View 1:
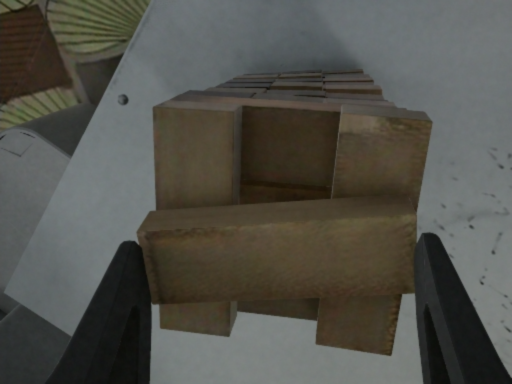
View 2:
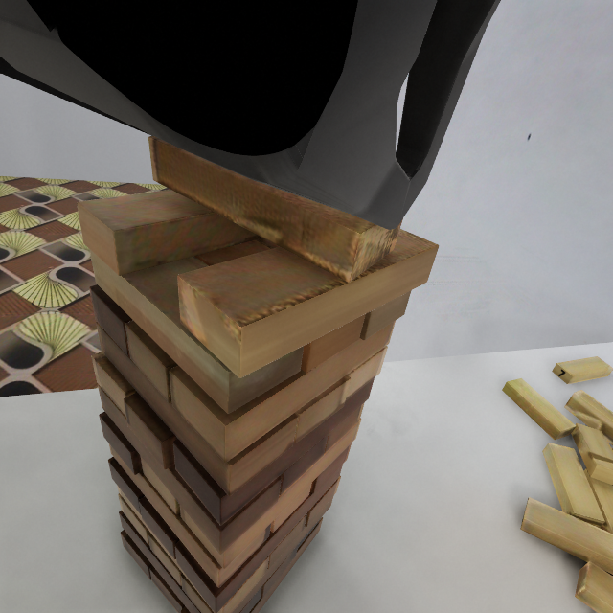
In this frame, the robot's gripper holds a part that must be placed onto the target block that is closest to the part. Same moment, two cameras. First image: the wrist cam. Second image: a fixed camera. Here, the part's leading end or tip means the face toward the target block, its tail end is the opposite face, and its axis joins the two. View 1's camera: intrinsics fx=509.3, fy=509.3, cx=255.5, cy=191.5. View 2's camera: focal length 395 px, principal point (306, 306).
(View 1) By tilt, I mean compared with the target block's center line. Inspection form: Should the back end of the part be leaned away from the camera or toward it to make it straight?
The back end should be leaned 2° toward the camera.
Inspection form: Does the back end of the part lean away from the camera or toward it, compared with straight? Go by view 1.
The back end leans 2° away from the camera.
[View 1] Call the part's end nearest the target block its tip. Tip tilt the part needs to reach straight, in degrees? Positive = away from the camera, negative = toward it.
+2°
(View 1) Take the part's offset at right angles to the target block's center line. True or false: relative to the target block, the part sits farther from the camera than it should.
False
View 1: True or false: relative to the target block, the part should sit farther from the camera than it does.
True
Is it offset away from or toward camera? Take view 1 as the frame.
Toward
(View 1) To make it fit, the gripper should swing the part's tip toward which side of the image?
Right
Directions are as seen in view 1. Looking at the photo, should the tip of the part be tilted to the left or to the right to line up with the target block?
To the right.
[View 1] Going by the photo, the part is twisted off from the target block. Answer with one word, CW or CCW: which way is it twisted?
CCW
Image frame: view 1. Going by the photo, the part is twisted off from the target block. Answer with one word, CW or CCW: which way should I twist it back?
CW
